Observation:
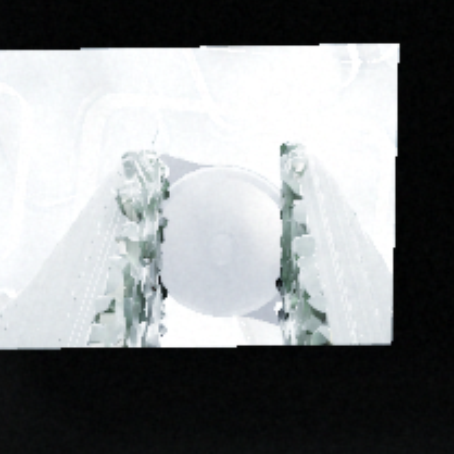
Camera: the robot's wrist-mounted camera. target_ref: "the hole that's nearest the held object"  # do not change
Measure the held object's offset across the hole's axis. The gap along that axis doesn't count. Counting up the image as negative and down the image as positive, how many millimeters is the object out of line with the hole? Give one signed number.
+4.4 mm
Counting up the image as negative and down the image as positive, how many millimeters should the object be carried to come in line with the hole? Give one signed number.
-4.4 mm
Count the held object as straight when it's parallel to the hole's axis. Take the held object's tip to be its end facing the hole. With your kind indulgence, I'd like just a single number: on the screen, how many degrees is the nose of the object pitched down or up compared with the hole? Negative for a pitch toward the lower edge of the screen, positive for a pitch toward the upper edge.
+8°
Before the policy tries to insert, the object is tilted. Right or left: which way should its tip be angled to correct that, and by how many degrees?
Right, 4 degrees
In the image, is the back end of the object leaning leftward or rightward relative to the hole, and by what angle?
Rightward, 4°
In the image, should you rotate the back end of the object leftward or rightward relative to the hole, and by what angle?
Leftward, 4°
